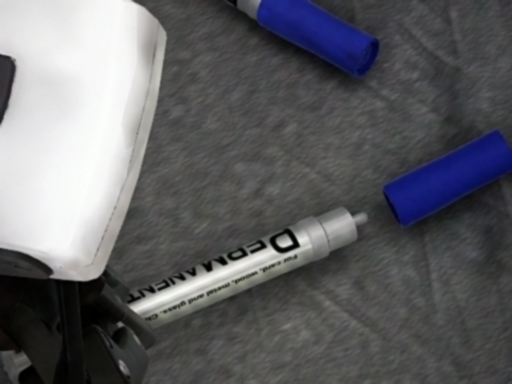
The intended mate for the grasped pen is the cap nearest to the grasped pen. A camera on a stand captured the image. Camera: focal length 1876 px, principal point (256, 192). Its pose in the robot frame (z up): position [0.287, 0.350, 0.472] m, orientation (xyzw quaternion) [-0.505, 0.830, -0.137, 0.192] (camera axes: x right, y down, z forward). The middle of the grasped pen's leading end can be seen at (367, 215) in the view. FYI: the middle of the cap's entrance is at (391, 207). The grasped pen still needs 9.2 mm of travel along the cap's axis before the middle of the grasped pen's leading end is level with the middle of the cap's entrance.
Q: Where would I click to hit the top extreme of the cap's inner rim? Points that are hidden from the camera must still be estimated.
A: (382, 189)
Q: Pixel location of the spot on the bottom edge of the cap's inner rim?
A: (401, 225)
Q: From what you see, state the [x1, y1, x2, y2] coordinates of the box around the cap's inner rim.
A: [382, 189, 401, 225]
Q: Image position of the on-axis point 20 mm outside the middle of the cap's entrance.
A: (341, 233)
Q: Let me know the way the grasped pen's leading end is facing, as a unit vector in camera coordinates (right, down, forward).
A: [0.88, -0.36, 0.30]
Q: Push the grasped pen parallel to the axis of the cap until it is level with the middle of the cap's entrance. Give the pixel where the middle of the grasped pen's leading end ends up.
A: (390, 203)
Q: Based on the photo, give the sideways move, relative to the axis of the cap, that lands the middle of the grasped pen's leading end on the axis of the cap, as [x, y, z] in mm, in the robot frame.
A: [-0.1, 0.0, -2.8]
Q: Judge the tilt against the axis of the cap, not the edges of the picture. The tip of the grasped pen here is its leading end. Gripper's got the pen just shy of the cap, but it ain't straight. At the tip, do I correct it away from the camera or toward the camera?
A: Toward
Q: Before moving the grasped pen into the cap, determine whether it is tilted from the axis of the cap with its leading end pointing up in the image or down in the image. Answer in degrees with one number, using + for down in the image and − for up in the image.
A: 4
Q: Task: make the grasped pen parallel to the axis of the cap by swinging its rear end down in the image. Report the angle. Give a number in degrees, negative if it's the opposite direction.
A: 4
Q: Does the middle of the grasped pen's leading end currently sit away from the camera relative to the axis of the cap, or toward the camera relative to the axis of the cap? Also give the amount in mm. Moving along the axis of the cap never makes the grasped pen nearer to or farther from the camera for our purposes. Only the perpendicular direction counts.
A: Can't tell exactly from this view: somewhere between 10 mm toward and 8 mm away. I'd look again from closer, or from another side.
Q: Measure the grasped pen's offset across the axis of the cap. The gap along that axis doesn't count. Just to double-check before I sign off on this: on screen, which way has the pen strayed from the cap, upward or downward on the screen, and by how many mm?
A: Upward, 1 mm
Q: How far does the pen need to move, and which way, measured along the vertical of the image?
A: 1 mm toward the bottom
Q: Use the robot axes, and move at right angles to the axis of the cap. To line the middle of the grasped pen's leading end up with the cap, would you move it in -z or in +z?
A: -z
